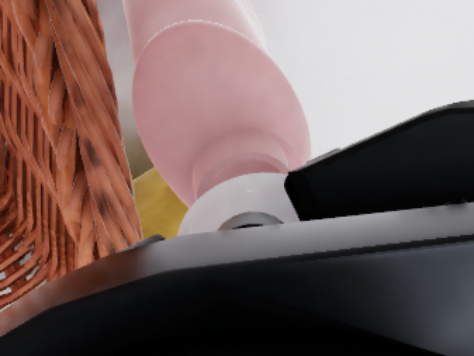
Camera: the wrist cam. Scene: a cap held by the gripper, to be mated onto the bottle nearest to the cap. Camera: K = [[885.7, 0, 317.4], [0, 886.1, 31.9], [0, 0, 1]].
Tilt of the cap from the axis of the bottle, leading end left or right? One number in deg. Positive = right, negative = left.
+4
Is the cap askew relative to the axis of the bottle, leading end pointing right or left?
right
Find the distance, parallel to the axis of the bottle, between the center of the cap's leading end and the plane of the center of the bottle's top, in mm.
14.6 mm
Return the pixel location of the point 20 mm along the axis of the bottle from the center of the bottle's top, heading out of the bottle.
[264, 259]
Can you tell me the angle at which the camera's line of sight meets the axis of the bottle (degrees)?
32
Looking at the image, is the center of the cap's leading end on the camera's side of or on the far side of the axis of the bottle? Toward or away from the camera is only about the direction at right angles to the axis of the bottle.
camera's side
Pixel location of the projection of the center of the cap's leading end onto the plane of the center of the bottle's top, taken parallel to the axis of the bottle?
[246, 193]
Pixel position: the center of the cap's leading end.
[258, 237]
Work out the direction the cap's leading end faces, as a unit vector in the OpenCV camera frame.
[-0.17, -0.43, 0.88]
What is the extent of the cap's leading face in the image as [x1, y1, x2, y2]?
[176, 170, 338, 300]
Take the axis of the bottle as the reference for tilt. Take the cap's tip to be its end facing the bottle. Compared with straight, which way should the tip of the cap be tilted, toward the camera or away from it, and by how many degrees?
Away from the camera, 4°
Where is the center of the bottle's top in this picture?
[247, 196]
